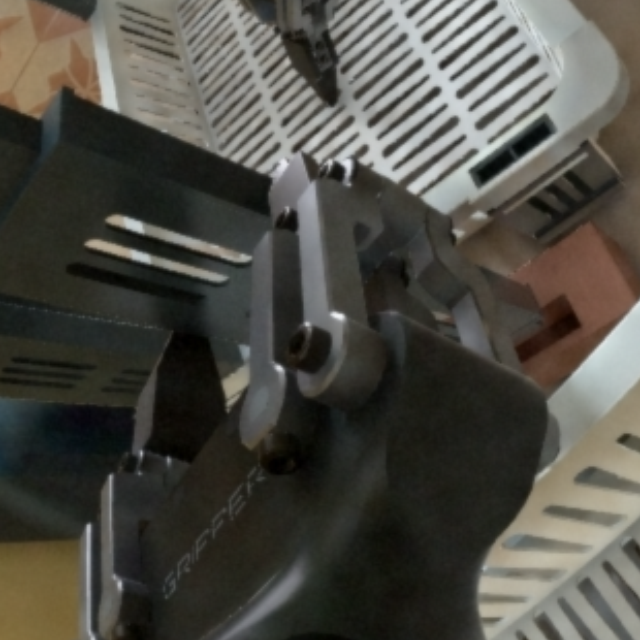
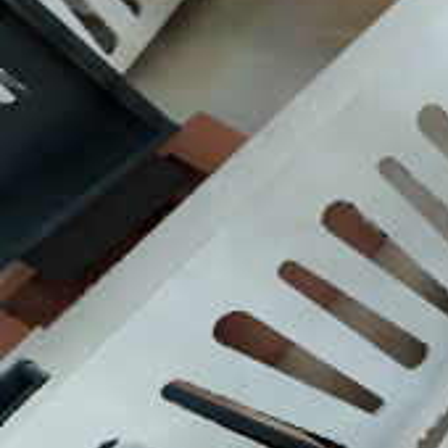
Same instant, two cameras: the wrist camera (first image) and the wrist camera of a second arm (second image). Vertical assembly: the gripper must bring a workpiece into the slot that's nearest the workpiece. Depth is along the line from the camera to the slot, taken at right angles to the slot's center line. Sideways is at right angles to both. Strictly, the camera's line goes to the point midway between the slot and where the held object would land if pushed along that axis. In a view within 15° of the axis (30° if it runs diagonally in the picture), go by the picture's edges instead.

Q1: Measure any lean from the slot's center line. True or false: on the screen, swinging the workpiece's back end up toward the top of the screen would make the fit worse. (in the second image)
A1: True
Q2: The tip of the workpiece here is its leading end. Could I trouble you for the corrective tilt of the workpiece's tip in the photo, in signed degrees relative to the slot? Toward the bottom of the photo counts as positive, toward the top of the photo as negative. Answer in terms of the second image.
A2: -2°
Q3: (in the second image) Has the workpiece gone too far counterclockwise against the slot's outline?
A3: No
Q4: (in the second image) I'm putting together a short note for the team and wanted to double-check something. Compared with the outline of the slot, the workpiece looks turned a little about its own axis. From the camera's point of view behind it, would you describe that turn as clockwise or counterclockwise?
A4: Clockwise
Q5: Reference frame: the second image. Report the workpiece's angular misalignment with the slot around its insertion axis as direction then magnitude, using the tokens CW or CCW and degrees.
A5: CW 2
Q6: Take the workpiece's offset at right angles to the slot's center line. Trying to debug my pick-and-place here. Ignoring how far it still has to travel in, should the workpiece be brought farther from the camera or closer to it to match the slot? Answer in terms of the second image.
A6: Farther
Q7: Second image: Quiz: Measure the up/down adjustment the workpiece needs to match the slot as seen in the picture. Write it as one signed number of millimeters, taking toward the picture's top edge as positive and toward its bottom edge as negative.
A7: -4 mm
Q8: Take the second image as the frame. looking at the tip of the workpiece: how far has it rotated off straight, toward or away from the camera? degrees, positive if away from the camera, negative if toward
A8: +4°
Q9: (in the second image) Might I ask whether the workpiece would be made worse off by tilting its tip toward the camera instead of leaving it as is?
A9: No
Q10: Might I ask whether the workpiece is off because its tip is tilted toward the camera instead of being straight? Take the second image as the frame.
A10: No
